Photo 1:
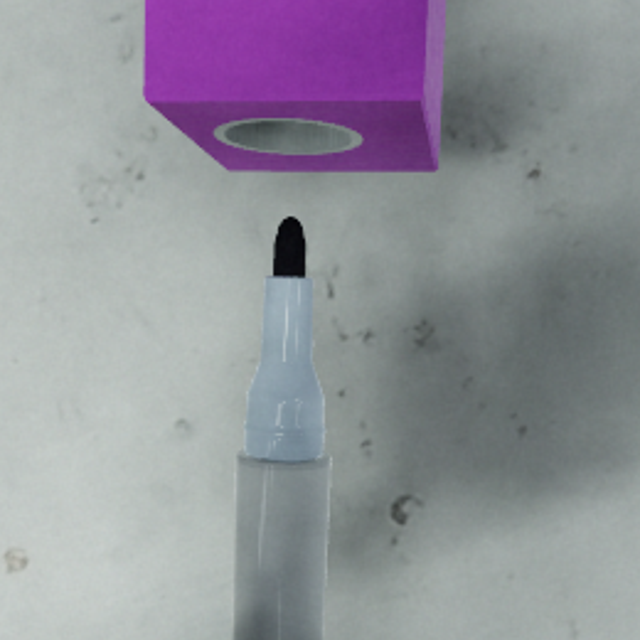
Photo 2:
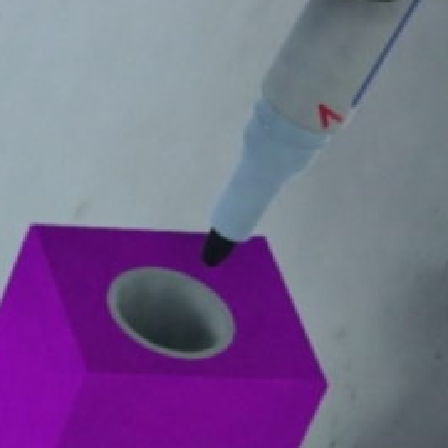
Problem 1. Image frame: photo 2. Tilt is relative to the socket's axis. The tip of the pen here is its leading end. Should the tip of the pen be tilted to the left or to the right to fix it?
The tip should be tilted to the right.

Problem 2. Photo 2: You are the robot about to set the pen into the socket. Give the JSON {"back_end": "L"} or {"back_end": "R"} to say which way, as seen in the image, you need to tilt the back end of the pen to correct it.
{"back_end": "L"}

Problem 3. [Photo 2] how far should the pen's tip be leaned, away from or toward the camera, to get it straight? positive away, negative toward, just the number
+2°

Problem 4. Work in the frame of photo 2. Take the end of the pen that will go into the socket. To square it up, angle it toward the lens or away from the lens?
Away from the lens

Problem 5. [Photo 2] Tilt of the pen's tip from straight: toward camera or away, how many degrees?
Toward, 2°

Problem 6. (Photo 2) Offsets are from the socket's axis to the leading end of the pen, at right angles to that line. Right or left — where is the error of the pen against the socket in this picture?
Right

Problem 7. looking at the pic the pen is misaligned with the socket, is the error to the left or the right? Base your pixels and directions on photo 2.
to the right

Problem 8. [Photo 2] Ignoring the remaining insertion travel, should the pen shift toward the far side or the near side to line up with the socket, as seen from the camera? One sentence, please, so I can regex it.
It should shift toward the near side.

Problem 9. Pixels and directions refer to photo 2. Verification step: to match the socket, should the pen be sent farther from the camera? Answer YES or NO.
NO
